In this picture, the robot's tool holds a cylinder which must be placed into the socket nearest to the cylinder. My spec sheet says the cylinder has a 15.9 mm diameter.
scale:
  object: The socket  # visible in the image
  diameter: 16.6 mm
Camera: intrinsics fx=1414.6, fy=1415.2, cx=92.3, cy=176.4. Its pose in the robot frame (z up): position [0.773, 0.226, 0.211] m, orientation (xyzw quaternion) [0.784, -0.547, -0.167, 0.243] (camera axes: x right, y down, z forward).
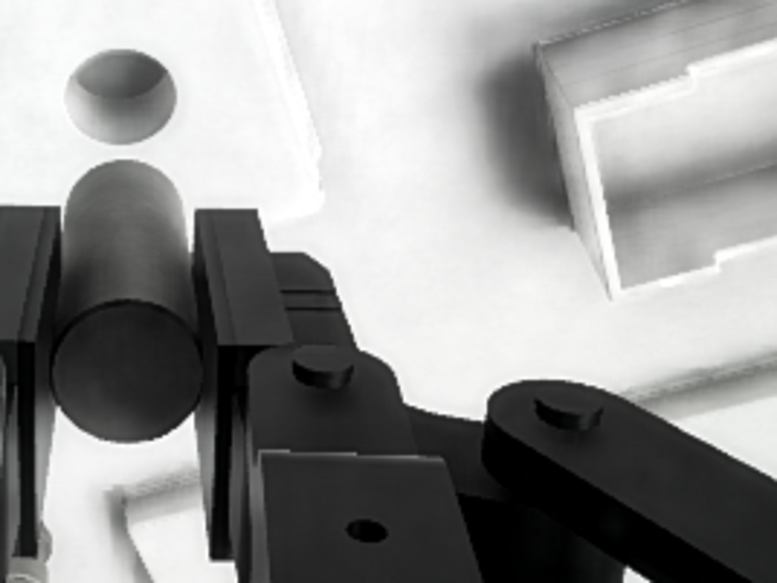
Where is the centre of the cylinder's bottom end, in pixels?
[124, 215]

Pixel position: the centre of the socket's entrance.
[120, 98]

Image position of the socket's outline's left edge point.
[64, 100]

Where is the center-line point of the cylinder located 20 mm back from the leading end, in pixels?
[125, 269]

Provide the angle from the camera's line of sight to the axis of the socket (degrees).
31.1

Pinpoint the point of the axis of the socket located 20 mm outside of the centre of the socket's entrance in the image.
[123, 172]

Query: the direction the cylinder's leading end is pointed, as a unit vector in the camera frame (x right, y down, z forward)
[0.01, -0.30, 0.95]

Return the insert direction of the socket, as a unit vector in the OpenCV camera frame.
[0.00, -0.56, 0.83]

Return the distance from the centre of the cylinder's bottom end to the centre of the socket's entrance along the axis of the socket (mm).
30

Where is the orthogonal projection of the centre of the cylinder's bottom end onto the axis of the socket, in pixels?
[124, 216]

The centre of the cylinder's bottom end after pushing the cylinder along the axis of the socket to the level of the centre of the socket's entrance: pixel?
[119, 97]

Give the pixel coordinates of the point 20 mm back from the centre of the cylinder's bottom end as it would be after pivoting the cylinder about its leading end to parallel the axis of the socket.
[127, 311]

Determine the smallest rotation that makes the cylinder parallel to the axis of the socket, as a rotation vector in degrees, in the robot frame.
[7, -15, 0]

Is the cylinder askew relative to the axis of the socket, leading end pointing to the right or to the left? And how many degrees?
0.3° right

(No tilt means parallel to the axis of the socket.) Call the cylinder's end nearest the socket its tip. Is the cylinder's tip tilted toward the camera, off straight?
No.

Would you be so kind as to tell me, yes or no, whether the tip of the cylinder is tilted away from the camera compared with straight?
Yes

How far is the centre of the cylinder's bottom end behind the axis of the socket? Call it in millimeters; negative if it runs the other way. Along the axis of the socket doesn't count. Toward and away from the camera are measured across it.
0

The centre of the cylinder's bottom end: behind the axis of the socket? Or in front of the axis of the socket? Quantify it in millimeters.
0 mm

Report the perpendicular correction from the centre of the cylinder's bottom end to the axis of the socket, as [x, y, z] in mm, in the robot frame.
[-0.1, -0.1, 0.0]
